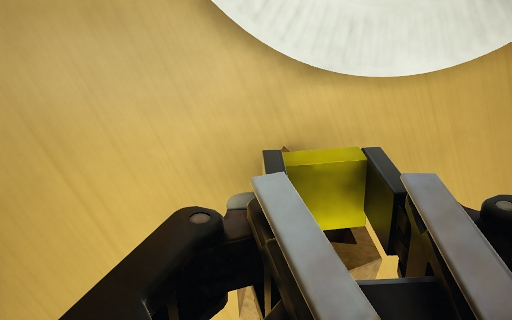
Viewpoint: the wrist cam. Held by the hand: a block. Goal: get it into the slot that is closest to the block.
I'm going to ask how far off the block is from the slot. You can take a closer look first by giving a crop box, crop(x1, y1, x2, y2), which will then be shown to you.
crop(260, 130, 430, 300)
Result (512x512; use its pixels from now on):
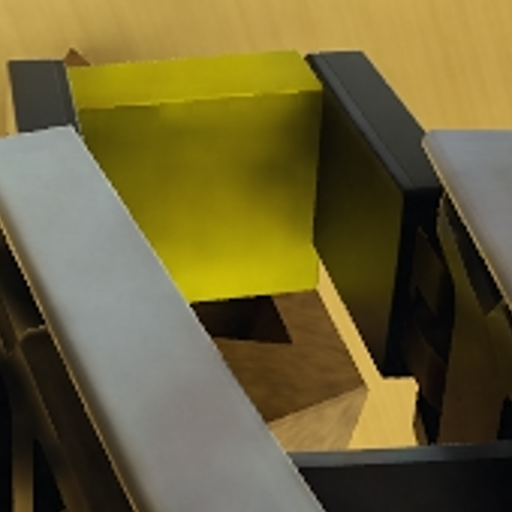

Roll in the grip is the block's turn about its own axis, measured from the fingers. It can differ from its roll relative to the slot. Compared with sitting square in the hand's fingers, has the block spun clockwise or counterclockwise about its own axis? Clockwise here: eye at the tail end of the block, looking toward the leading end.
counterclockwise

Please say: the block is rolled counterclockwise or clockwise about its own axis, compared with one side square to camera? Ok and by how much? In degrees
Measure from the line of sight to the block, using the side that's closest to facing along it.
17° counterclockwise

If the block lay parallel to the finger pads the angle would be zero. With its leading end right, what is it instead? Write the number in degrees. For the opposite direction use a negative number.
0

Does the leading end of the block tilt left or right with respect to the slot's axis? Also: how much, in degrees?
12° right

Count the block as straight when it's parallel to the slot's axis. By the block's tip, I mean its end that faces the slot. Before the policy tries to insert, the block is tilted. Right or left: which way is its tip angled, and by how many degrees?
Right, 12 degrees

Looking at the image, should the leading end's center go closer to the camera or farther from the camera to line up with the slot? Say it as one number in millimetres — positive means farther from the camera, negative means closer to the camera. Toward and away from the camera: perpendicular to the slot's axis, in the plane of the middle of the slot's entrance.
7.9

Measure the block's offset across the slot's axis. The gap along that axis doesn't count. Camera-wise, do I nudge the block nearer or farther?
farther

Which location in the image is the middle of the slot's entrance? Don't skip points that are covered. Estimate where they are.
[159, 301]

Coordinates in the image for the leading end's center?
[177, 278]

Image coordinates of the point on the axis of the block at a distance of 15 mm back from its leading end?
[181, 169]

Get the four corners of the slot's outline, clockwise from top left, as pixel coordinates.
[29, 259], [265, 283], [294, 345], [43, 321]

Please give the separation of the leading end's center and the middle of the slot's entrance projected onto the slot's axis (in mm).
9.0

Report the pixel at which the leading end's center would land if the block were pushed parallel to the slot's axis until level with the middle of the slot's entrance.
[160, 337]

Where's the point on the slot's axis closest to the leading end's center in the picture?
[176, 244]
